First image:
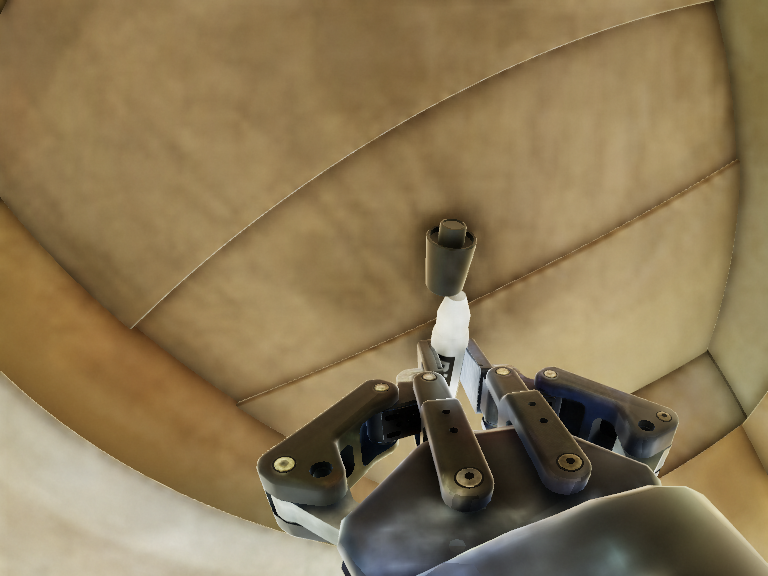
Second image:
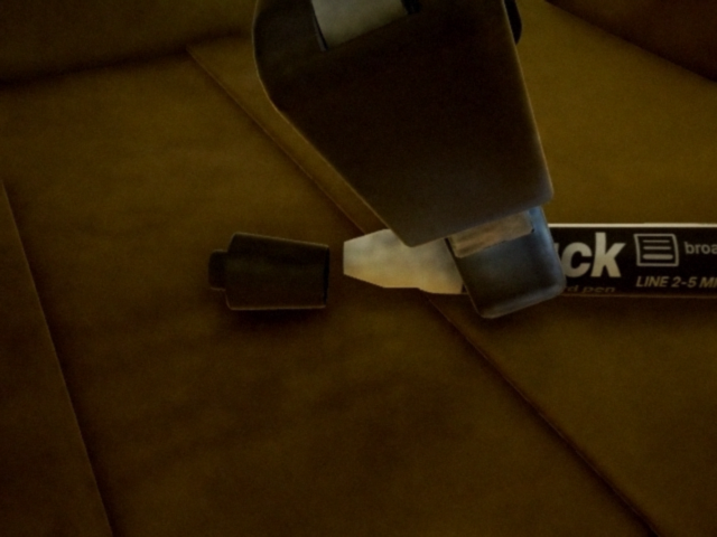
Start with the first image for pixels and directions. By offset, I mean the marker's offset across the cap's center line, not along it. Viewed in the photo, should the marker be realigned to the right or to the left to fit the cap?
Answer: Left
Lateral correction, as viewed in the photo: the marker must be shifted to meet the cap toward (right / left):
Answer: Left
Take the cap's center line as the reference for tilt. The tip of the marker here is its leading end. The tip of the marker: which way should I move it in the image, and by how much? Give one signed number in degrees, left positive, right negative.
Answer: -3°
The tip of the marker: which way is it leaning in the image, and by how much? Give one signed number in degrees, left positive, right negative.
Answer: 3°
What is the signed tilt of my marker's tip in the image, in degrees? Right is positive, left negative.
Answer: -3°
